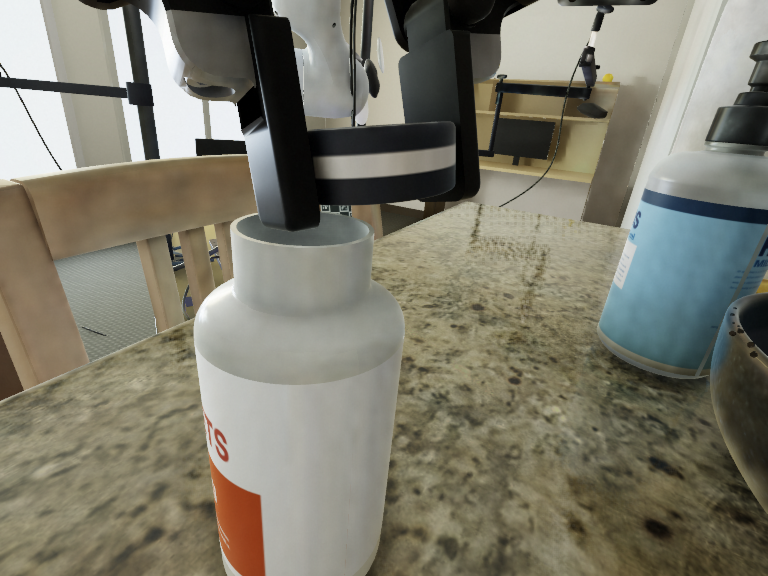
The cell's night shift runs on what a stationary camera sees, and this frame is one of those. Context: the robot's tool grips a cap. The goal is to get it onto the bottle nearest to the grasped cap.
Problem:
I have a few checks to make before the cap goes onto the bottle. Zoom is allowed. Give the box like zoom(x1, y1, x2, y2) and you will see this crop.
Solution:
zoom(140, 0, 580, 440)
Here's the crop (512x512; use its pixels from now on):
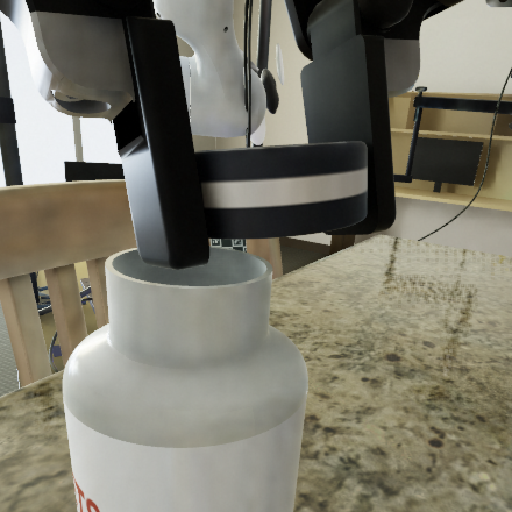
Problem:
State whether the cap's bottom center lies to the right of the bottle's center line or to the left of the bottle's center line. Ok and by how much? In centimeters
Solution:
1.57 cm right
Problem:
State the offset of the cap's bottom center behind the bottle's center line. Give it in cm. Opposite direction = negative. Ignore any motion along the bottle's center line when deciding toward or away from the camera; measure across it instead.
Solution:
+0.98
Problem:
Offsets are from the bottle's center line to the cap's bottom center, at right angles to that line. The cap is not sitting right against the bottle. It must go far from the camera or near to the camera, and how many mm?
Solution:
Near to the camera, by 9.8 mm.
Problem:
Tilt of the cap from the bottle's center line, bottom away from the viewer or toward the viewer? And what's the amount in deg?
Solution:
1° toward
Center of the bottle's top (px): x=191, y=263
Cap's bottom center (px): x=271, y=220
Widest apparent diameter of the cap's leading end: 191 px
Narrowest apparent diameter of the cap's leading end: 31 px
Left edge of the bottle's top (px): x=107, y=258
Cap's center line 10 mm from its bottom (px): x=268, y=170
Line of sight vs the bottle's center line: 75°
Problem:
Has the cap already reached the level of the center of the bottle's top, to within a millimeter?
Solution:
No
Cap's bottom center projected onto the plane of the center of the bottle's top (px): x=269, y=255
